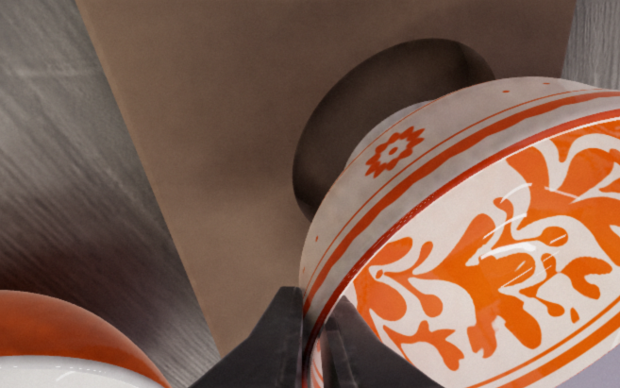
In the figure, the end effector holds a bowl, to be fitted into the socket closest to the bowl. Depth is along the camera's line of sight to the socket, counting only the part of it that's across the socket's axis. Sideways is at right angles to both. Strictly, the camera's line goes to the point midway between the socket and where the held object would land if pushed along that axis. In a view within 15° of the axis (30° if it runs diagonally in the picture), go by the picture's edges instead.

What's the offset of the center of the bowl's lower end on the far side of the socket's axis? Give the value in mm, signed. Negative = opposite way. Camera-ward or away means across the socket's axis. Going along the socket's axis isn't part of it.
+6.7

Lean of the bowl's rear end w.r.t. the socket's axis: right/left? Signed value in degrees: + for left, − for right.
+4

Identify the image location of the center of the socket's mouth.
(399, 150)

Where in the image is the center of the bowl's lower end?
(413, 169)

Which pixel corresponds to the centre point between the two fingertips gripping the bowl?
(308, 284)

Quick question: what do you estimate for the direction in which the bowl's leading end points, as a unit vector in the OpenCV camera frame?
[-0.33, -0.65, 0.68]

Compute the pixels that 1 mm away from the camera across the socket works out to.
2.2

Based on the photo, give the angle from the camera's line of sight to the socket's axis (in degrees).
46

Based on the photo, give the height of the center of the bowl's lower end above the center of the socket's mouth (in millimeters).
3.6

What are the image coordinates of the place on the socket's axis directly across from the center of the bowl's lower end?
(405, 156)

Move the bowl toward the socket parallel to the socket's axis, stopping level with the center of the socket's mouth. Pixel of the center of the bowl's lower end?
(407, 162)

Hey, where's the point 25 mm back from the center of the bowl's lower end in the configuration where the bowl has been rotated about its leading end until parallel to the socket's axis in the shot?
(458, 217)
